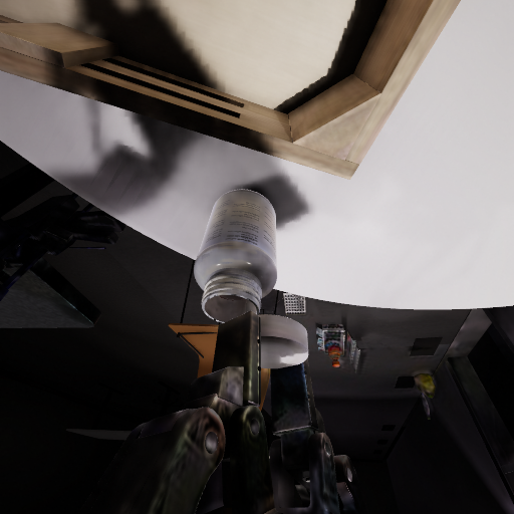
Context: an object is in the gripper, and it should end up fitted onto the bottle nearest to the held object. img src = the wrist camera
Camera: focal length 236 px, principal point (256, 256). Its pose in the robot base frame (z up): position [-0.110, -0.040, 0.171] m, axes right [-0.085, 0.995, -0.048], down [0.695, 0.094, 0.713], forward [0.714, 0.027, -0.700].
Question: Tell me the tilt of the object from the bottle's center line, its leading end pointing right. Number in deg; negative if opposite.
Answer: +1
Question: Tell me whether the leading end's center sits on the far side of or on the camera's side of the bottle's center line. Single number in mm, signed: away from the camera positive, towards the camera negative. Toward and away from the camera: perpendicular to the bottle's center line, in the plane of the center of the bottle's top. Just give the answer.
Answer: -5.9
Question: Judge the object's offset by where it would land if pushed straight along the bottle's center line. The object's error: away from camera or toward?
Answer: Toward the camera.
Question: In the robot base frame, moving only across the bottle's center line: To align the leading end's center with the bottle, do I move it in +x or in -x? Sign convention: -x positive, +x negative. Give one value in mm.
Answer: -6.3
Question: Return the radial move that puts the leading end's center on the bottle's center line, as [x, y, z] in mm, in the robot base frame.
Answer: [6.3, -22.4, 0.0]
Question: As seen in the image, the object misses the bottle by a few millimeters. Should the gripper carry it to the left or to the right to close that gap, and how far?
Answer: To the left, 22.5 mm
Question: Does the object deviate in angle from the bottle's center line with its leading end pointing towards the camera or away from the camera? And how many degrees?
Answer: 0°
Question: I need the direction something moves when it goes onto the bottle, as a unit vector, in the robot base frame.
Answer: [0.00, 0.00, -1.00]
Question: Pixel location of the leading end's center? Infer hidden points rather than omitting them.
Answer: (268, 334)
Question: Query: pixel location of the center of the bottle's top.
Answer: (230, 310)
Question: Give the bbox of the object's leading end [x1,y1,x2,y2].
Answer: [231, 314, 307, 350]
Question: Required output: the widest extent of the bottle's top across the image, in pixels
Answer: 58 px
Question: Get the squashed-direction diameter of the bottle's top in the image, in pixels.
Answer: 31 px
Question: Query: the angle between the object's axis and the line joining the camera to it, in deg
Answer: 64°
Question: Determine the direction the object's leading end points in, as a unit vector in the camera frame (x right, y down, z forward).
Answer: [0.06, -0.71, 0.70]
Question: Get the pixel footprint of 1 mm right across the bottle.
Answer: 1.7
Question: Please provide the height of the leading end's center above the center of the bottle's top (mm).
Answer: 16.2 mm
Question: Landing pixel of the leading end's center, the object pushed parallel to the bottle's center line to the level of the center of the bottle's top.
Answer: (269, 307)
